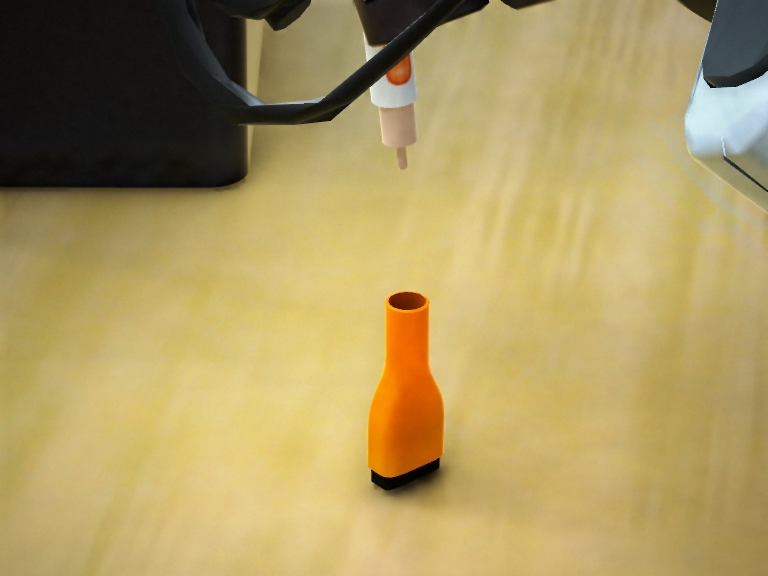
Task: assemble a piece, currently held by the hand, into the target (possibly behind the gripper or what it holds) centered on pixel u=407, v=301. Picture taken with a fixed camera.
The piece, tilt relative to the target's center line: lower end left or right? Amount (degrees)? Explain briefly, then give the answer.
Lower end at (403, 169)
20 mm back along its center line: (395, 88)
If it were straight, that would be at (403, 88)
The difference has a component of 8.8 px left
At about 4.49 px/mm, that's 8.8 / 4.49 = 2.0 mm
Its top leans asin(2.0 / 20) = 6° that way, so its lower end points right
Answer: right, 6°

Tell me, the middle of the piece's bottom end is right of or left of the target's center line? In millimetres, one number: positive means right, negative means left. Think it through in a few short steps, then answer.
Lower end at (403, 169), target at (407, 301)
Gap along the axis ≈ 35.3 mm
Pushed straight in, it lands at (402, 306)
Its miss has a component of 5.3 px left
Scale that way ≈ 4.3 px/mm
Offset = 5.3 / 4.3 = 1.2 mm
Answer: -1.2

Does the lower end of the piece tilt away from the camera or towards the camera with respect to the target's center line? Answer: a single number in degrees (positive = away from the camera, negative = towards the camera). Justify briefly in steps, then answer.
If it were straight, the piece would be seen about 64° from end-on
It's seen about 65° from end-on
Its top leans 65 - 64 = 1° away from the camera, so its lower end points towards the camera
Answer: -1

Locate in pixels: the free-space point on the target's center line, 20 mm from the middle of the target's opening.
(408, 224)

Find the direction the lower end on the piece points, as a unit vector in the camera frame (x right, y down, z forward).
[0.09, 0.88, 0.46]
